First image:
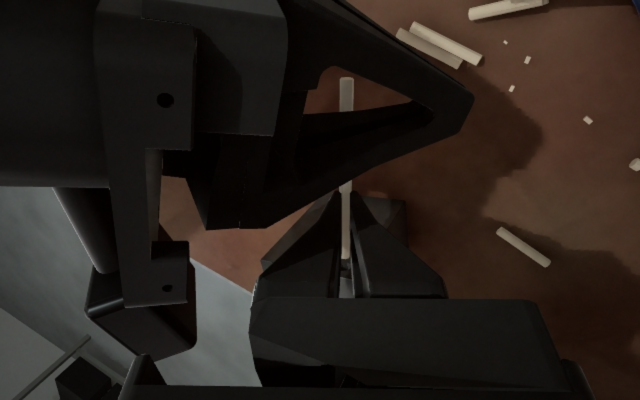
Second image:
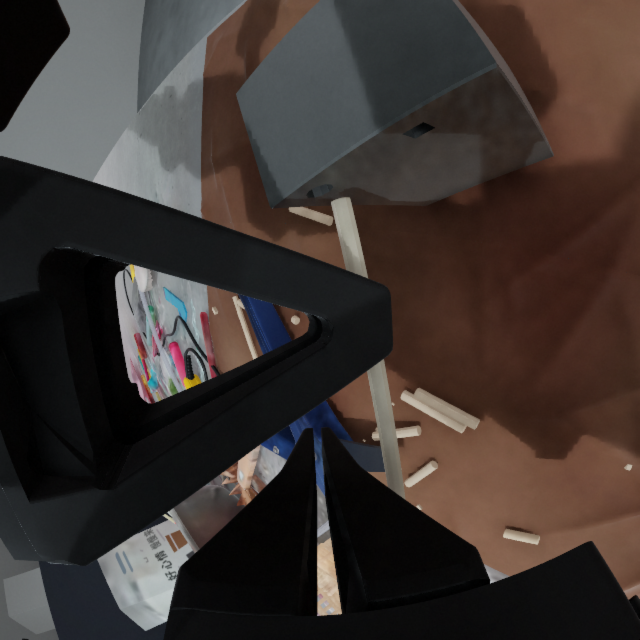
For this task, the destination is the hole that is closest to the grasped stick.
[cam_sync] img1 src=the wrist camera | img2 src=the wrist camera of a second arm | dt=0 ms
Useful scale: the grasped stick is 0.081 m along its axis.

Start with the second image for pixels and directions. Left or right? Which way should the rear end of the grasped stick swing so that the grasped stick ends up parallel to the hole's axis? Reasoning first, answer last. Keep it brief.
Leading end at (340, 199)
50 mm back along its center line: (384, 416)
If it were straight, that would be at (407, 421)
The difference has a component of 21.2 px left
At about 4.36 px/mm, that's 21.2 / 4.36 = 4.9 mm
Its rear end leans asin(4.9 / 50) = 6° that way, so its leading end points right
Answer: right
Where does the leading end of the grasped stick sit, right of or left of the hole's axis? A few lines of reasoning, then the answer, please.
Leading end at (340, 199), hole at (319, 191)
Gap along the axis ≈ 2.5 mm
Pushed straight in, it lands at (336, 188)
Its miss has a component of 16.8 px right
Scale that way ≈ 4.8 px/mm
Offset = 16.8 / 4.8 = 3.5 mm
Answer: right
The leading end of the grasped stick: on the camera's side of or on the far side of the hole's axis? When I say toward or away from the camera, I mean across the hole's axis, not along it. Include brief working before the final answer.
The second image: leading end at (340, 199), hole at (319, 191)
The first image: leading end at (344, 256), hole at (344, 266)
Let g be the gap along the axis, d the offset away from the second image's camera, and s the offset to the right in the second image
s ≈ 3.5 mm
In the second image it looks 3.0 mm out along the axis: 0.95 g + 0.31 d - 0.01 s = 3.0
In the first image it looks 0.9 mm across the axis (right is positive): 0.95 d - 0.32 s = 0.9
Solving: g = 2.5 mm, d = 2.1 mm
Answer: far side
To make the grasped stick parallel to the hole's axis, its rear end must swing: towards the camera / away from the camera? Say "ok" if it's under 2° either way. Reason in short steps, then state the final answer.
If it were straight, the grasped stick would be seen about 74° from end-on
It's seen about 81° from end-on
Its rear end leans 81 - 74 = 7° away from the camera, so its leading end points towards the camera
Answer: towards
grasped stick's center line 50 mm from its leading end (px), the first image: (345, 157)
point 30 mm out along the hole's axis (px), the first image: (334, 210)
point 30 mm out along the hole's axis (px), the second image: (364, 330)
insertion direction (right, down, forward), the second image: [-0.30, -0.95, -0.06]
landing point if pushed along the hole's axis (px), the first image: (345, 260)
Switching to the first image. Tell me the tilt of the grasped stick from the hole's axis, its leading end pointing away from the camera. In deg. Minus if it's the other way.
3
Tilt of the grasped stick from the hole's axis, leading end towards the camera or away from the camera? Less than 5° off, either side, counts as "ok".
ok
